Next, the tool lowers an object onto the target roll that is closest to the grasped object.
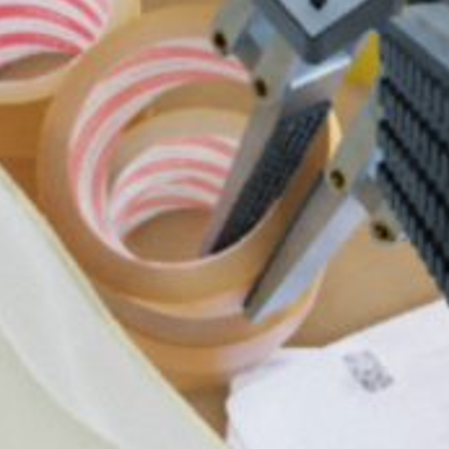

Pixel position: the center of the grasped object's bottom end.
(204, 179)
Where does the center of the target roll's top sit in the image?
(200, 223)
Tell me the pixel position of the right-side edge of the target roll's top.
(332, 222)
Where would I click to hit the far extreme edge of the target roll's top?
(200, 105)
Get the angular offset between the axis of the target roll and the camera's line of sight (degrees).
23
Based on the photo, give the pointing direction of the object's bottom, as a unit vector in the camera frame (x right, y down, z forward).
[0.32, 0.10, 0.94]
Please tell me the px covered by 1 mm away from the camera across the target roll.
2.4
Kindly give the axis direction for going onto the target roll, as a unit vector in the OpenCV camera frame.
[0.07, 0.28, 0.96]
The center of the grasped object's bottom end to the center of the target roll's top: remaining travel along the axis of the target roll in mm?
Can't tell exactly at this size: about 32 to 77 mm. A closer look would settle it.
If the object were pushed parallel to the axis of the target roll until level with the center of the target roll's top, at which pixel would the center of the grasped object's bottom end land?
(204, 223)
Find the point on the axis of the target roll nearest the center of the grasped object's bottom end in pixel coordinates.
(200, 179)
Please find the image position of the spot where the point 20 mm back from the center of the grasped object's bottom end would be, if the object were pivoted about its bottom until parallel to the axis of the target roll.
(204, 154)
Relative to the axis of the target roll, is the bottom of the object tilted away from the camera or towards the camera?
Away
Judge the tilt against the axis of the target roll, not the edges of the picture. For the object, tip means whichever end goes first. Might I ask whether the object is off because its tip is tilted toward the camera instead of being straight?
No
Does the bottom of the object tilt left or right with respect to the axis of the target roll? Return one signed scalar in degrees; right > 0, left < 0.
15
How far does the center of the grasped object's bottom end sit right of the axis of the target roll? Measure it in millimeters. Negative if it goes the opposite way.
1.5
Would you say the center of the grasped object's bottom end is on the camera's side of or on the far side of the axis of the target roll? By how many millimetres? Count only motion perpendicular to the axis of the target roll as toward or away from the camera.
0.1 mm to the far side
